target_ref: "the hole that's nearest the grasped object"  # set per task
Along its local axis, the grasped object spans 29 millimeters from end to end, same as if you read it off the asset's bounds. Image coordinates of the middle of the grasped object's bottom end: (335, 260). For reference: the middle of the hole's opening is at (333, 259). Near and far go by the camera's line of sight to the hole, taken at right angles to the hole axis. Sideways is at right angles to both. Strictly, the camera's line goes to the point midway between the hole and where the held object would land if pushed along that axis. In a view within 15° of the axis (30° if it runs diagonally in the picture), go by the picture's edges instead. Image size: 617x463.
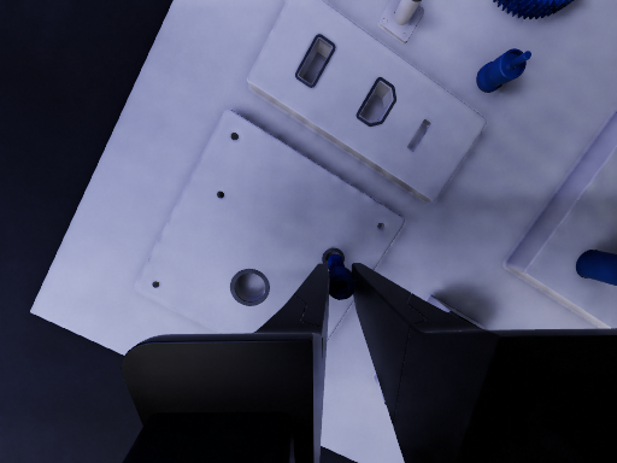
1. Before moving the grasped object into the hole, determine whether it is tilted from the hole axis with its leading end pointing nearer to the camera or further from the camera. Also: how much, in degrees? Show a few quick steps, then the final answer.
If it were straight, the grasped object would be seen about 19° from end-on
It's seen about 24° from end-on
Its back end leans 24 - 19 = 5° further from the camera, so its leading end points nearer to the camera
Final answer: 5° nearer
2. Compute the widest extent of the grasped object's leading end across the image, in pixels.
15
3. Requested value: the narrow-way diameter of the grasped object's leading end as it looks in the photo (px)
14
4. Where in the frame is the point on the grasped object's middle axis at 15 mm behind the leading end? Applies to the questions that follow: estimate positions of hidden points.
(338, 273)
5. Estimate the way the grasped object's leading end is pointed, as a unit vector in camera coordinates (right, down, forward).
[0.01, -0.29, 0.96]
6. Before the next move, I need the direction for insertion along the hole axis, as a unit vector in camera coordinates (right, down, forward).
[-0.04, -0.16, 0.99]
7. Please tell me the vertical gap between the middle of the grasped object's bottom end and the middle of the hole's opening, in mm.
2.9
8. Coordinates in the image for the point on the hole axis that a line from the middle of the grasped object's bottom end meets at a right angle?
(334, 260)
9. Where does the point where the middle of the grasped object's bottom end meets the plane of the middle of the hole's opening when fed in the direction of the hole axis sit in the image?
(334, 258)
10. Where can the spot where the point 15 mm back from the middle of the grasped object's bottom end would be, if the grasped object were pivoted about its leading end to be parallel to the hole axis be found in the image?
(339, 269)
